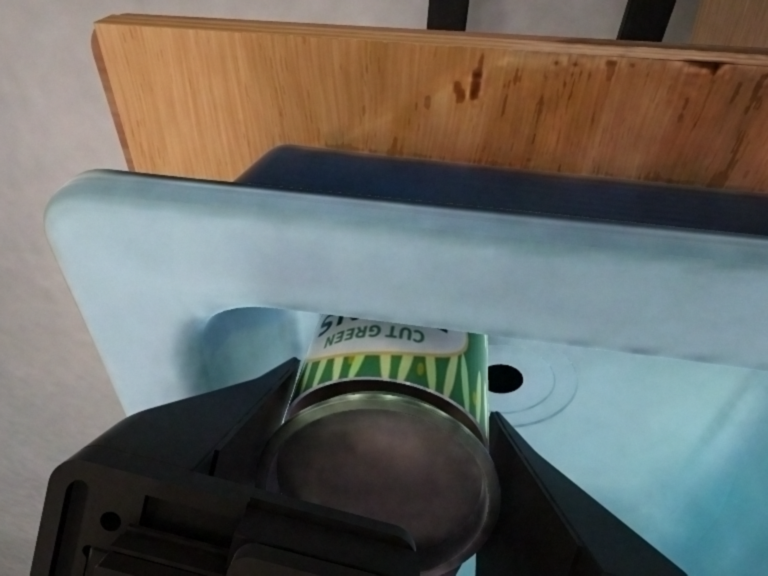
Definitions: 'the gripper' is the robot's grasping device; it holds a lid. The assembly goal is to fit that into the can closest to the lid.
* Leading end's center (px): (378, 474)
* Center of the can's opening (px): (384, 445)
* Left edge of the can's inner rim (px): (286, 427)
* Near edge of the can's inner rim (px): (394, 381)
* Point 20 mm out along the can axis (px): (373, 509)
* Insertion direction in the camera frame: [0.14, -0.63, 0.76]
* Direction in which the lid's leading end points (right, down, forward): [0.07, -0.40, 0.91]
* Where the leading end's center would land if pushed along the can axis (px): (383, 443)
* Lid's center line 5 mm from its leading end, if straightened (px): (376, 491)

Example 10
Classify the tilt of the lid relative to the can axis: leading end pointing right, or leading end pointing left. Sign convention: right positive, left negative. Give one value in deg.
-2

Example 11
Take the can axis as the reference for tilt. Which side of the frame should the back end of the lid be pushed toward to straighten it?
Left

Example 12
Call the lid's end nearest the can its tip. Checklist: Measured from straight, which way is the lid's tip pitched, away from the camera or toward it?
The tip is pitched 16° away from the camera.

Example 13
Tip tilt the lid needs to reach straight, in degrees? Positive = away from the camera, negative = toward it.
-16°

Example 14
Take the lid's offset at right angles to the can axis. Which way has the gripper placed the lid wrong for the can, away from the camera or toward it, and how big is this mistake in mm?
Toward the camera, 1.1 mm.
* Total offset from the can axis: 1.1 mm
